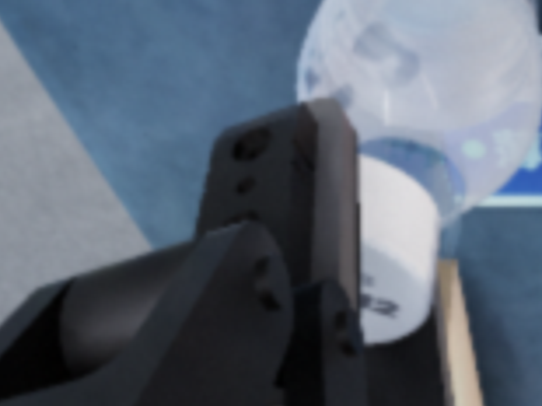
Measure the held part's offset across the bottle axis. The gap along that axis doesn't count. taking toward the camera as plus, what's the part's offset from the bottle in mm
+12 mm
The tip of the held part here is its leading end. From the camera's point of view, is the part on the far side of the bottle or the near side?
The near side
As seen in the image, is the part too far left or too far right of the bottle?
Too far left
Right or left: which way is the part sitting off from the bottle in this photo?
left
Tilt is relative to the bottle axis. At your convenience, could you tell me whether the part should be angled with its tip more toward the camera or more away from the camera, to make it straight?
Away
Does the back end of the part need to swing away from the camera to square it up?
No
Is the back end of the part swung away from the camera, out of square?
Yes
